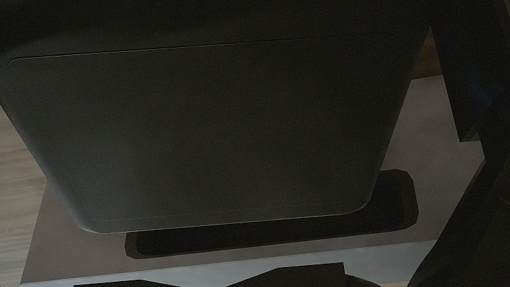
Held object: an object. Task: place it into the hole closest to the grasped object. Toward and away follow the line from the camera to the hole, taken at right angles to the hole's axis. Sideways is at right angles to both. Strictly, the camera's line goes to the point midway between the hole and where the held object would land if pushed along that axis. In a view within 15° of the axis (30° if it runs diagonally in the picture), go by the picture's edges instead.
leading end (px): [224, 203]
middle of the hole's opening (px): [262, 215]
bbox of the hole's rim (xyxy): [133, 171, 407, 257]
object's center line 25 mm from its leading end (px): [219, 159]
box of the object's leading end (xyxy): [94, 172, 354, 237]
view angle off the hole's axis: 31 deg
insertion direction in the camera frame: [0.26, 0.56, 0.78]
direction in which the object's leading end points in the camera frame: [0.01, 0.55, 0.83]
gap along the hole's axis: 13.0 mm
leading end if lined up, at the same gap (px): [251, 195]
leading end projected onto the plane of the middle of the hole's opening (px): [237, 223]
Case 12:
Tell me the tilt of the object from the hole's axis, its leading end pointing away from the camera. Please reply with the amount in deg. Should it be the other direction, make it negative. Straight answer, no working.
9
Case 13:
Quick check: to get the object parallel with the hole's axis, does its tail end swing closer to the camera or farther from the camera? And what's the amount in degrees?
9 deg farther
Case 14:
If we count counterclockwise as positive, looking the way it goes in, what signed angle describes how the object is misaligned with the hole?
5°
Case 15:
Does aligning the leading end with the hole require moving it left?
no
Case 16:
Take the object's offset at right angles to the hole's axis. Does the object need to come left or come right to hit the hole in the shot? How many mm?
Right, 8.3 mm
